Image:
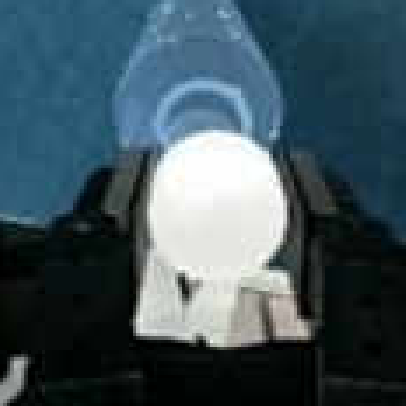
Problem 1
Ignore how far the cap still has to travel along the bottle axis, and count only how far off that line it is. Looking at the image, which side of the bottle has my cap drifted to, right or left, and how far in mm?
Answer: Right, 2 mm

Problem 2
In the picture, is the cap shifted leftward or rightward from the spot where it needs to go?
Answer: It's shifted rightward.
